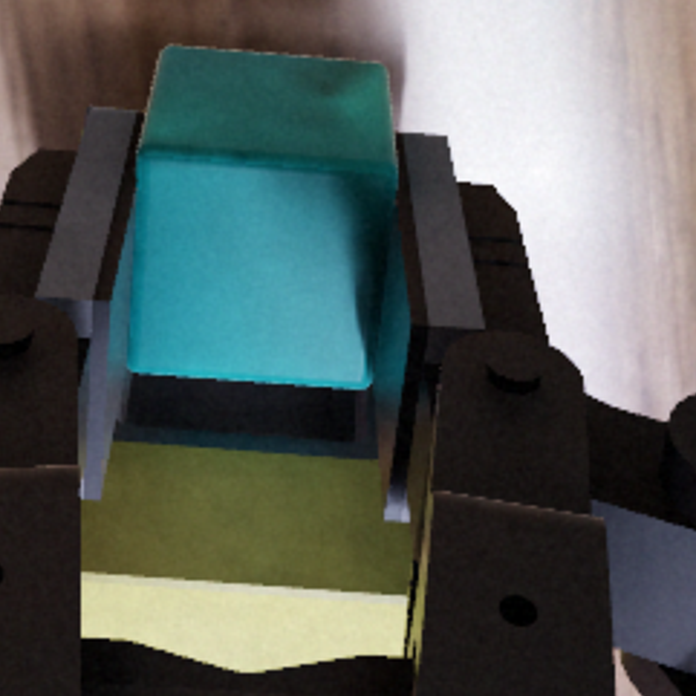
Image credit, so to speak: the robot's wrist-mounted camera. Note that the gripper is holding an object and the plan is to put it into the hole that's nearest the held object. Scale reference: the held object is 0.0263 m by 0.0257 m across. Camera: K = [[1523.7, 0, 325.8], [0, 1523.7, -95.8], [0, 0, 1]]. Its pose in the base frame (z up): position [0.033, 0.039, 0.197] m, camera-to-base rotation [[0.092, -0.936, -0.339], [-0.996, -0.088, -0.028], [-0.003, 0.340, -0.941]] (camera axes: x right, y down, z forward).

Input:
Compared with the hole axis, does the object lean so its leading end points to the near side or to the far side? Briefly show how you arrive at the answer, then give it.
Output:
Leading end at x=252, y=314
20 mm back along its center line: x=267, y=157
If it were straight, that would be at x=263, y=203
The difference has a component of 55.1 px to the far side
At about 7.49 px/mm, that's 55.1 / 7.49 = 7.4 mm
Its back end leans asin(7.4 / 20) = 22° that way, so its leading end points to the near side
Final answer: Near side
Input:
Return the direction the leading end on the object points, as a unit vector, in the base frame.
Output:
[-1.00, 0.00, 0.01]
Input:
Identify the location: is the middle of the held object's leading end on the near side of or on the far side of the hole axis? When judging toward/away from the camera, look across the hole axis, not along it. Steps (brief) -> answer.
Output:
Leading end at x=252, y=314, hole at x=249, y=326
Gap along the axis ≈ 6.6 mm
Pushed straight in, it lands at x=249, y=347
Its miss has a component of 21.3 px to the near side
Scale that way ≈ 7.52 px/mm
Offset = 21.3 / 7.52 = 2.8 mm
Final answer: Near side
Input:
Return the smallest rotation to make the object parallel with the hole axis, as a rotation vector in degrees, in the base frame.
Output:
[0, -22, 0]
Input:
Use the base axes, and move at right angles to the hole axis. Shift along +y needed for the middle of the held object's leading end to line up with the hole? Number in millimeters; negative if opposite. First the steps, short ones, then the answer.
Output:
Move right ≈ -0.3 mm, along [0.00, -1.00, 0.00]
Move to the far side ≈ 2.8 mm, along [0.36, -0.01, -0.93]
y: -0.3 × -1.0 + 2.8 × -0.01 = 0.3 mm
Final answer: 0.3
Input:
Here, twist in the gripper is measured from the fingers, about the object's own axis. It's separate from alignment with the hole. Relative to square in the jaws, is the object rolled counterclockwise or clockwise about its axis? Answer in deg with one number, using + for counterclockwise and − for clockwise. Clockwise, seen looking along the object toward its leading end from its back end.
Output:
0
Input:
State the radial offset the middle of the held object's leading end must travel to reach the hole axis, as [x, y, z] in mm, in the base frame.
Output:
[1.0, 0.2, -2.6]
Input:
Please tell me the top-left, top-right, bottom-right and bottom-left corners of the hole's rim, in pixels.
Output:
x=144, y=221, x=370, y=239, x=367, y=443, x=113, y=424
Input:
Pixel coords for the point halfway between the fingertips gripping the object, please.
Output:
x=261, y=226
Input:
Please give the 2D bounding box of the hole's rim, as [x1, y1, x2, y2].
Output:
[113, 221, 370, 443]
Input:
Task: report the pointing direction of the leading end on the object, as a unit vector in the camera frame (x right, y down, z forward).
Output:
[-0.09, 0.94, 0.33]
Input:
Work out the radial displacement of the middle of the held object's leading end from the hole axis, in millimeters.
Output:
2.8
